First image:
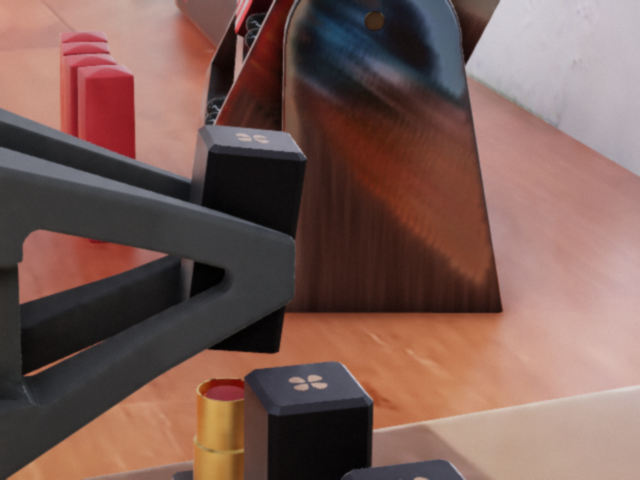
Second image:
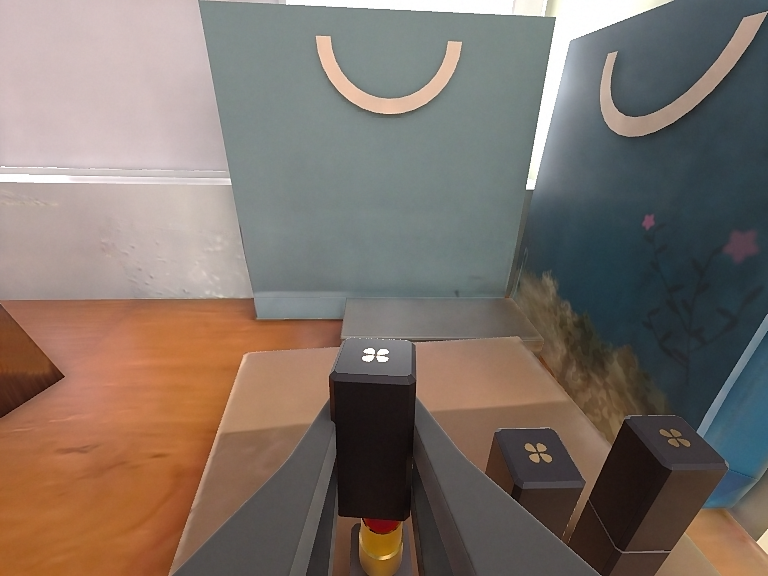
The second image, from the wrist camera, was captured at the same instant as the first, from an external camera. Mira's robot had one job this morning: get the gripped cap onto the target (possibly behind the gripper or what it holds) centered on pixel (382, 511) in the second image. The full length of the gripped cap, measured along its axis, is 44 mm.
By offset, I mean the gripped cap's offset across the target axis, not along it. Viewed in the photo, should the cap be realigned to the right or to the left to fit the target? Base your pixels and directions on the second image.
Right
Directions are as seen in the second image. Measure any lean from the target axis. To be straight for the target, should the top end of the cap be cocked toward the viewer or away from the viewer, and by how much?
Toward the viewer, 7°
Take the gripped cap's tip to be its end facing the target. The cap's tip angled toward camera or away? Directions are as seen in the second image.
toward
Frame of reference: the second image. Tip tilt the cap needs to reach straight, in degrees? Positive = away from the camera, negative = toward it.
+7°
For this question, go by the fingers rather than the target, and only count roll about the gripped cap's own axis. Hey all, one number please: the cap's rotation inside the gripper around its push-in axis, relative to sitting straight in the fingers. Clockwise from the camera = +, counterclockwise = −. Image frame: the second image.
7°
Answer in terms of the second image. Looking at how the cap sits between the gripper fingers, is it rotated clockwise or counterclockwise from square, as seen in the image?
Clockwise
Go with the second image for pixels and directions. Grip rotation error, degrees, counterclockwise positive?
-7°
